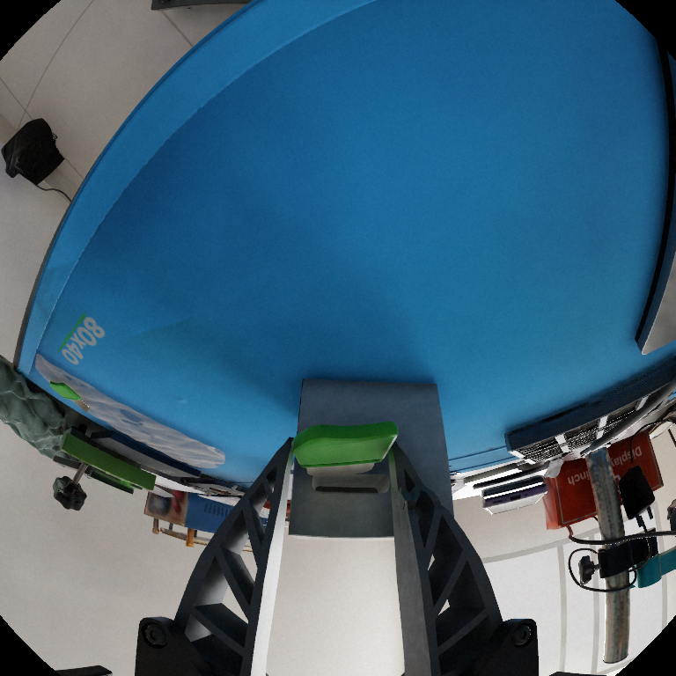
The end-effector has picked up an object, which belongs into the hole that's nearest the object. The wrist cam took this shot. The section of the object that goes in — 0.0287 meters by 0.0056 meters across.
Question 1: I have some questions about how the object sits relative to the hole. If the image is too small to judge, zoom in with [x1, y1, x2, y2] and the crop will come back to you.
[290, 340, 480, 530]
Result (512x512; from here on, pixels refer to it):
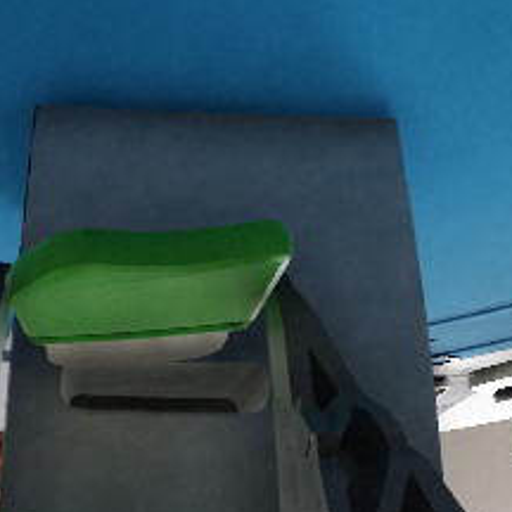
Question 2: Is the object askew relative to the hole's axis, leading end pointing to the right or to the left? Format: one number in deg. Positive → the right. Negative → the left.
2
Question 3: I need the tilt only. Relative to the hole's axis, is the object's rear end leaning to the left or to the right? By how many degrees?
Left, 2 degrees
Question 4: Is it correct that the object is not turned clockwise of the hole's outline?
Yes
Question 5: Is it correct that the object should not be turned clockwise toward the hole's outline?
No
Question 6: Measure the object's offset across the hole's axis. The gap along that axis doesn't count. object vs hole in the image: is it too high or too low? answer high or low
high
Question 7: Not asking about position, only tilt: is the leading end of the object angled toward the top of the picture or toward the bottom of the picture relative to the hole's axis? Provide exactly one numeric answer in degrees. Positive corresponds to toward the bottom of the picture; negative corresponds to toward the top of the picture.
0
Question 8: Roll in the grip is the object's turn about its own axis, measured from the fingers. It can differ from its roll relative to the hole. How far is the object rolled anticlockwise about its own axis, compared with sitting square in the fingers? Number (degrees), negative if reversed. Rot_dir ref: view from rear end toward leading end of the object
6
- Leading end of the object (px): (135, 363)
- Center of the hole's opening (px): (166, 386)
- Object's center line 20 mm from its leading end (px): (139, 326)
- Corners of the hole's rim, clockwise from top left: (62, 357), (268, 362), (270, 411), (59, 407)
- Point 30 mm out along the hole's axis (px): (189, 332)
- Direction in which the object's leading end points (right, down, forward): [-0.02, 0.64, 0.77]
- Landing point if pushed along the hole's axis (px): (135, 364)
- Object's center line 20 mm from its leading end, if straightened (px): (143, 327)
